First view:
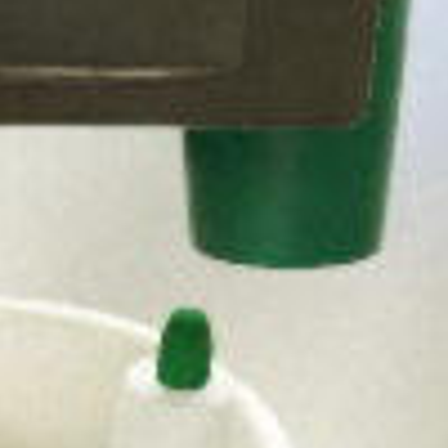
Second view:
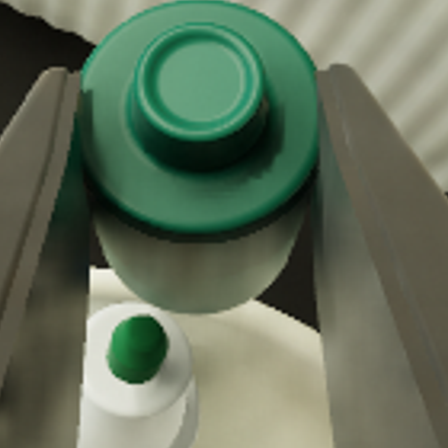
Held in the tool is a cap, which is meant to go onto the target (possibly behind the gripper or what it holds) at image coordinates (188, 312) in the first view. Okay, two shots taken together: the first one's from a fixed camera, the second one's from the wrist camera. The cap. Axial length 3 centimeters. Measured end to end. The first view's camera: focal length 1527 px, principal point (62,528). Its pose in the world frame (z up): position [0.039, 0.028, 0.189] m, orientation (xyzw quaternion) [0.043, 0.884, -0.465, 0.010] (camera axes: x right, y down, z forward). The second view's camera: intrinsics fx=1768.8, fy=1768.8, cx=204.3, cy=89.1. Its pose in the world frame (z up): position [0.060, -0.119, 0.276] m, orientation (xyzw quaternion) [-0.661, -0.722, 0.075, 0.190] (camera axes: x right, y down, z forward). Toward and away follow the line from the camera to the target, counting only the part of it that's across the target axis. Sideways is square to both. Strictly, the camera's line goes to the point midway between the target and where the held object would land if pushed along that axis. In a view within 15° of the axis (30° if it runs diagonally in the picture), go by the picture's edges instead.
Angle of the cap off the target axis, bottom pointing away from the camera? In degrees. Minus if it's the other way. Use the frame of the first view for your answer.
-11
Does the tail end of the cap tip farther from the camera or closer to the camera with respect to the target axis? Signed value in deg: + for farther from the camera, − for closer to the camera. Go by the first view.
11
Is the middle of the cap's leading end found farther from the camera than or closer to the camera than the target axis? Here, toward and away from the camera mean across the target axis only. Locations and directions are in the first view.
closer
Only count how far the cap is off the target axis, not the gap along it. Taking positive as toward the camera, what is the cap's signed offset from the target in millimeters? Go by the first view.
+1.6 mm
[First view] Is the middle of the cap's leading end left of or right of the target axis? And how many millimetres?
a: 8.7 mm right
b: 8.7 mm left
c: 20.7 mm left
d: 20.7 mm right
a
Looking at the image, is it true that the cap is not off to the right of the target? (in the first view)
No
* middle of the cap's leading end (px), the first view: (284,247)
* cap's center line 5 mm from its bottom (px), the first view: (287,190)
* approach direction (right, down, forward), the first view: [0.06, 0.82, 0.57]
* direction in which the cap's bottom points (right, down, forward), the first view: [0.01, 0.91, 0.41]
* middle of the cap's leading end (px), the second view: (197,222)
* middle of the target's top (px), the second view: (144,333)
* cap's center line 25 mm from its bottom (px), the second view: (194,101)
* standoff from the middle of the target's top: 7.1 mm
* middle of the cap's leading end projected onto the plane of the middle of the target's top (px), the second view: (183,245)
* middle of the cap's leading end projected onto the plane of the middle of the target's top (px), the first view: (282,319)
